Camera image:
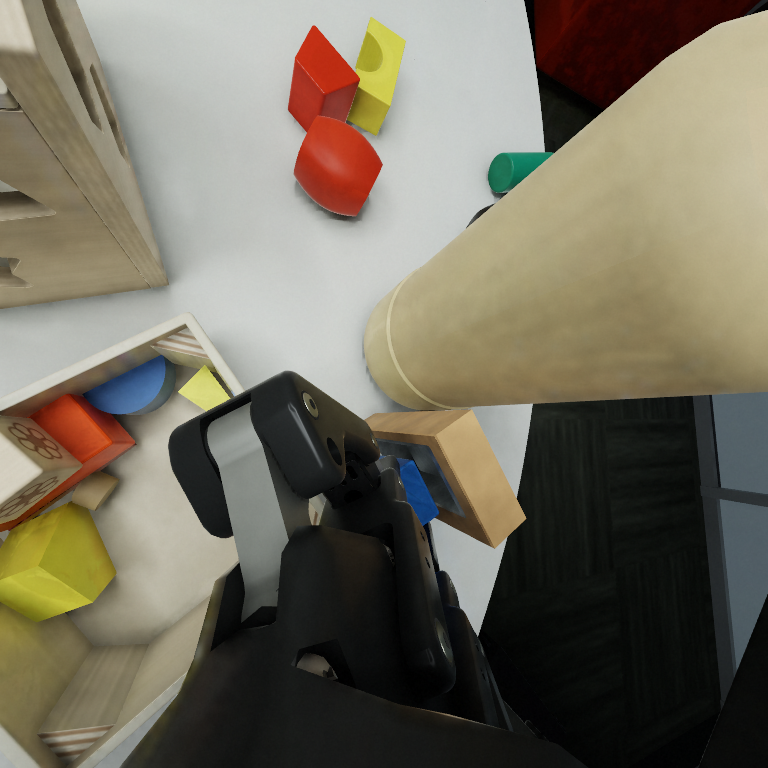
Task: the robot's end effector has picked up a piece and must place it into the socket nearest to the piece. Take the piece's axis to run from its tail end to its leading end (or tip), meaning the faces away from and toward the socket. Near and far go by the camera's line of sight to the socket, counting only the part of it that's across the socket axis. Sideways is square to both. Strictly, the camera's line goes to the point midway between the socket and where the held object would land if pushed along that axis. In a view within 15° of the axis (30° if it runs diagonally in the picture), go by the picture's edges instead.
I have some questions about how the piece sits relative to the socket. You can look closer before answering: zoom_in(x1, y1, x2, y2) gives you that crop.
zoom_in(350, 390, 520, 560)
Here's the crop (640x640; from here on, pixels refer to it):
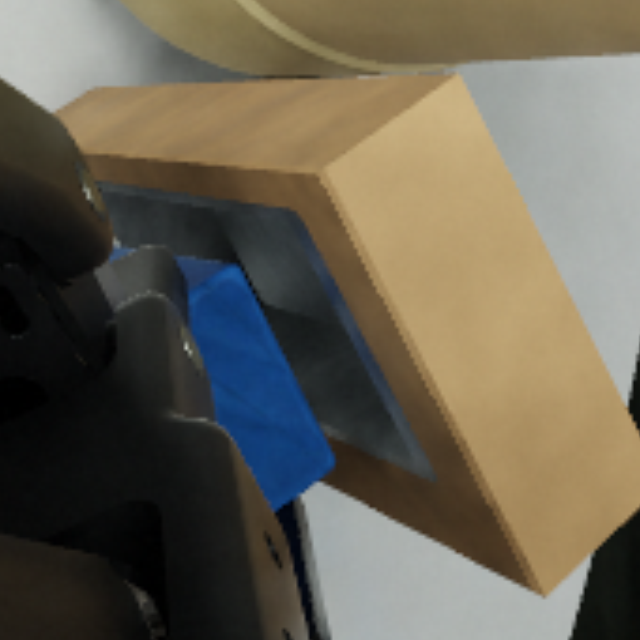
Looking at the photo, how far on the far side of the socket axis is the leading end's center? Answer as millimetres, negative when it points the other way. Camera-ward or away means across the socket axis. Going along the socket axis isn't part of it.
10
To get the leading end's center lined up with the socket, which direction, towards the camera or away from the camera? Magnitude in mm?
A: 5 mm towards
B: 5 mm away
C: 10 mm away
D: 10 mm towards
D
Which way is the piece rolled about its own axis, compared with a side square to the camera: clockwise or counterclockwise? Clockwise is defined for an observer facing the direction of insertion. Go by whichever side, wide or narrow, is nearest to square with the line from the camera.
clockwise
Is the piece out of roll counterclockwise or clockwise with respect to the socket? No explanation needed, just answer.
counterclockwise
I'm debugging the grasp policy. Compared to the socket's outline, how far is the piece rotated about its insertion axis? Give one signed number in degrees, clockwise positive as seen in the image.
-2.0°
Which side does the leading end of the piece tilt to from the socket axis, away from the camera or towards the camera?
away
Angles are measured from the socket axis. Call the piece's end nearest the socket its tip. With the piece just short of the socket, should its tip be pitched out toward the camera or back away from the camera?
Out toward the camera
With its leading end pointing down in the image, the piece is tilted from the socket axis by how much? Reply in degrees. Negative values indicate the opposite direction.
1.6
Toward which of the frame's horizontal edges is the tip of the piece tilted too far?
Toward the bottom edge
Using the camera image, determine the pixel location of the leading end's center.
(186,334)
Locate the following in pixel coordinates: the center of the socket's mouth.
(226,304)
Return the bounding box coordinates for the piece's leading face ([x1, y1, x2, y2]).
[69, 235, 343, 466]
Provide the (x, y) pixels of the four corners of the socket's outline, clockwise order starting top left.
(89,188), (289,221), (416,464), (183,362)
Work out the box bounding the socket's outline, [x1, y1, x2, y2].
[89, 188, 416, 464]
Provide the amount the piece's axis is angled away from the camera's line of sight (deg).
71.8°
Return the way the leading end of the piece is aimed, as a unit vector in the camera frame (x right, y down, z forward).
[0.81, -0.43, 0.41]
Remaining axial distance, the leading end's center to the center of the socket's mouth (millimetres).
4 mm
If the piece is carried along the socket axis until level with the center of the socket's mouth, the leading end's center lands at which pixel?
(210,316)
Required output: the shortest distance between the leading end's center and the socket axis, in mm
10 mm
